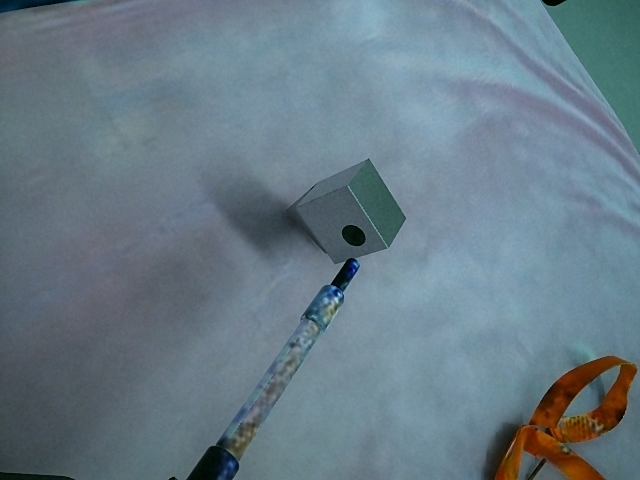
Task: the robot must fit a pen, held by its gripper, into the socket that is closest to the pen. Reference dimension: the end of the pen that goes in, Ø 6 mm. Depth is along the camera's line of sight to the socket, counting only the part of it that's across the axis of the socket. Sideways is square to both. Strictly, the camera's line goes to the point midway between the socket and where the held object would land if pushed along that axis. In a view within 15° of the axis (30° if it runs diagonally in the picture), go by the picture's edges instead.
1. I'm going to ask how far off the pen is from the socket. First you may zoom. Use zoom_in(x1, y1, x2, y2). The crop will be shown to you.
zoom_in(310, 190, 420, 300)
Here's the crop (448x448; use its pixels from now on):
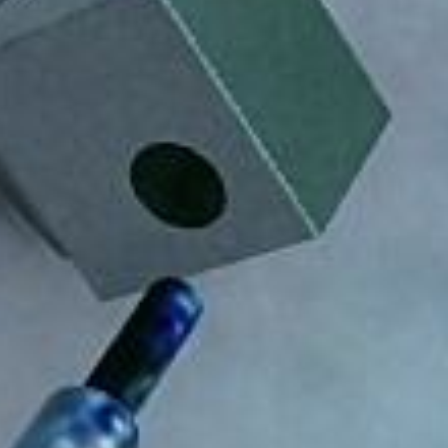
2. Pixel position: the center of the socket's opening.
[177, 186]
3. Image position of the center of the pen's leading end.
[179, 296]
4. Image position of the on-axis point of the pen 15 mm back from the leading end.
[114, 392]
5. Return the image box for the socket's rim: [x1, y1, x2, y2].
[129, 142, 226, 229]
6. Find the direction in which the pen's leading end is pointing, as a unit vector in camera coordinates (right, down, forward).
[0.45, -0.58, 0.68]
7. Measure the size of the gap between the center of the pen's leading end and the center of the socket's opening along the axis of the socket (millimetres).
14.6 mm
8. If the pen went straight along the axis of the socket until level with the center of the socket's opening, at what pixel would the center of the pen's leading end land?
[233, 213]
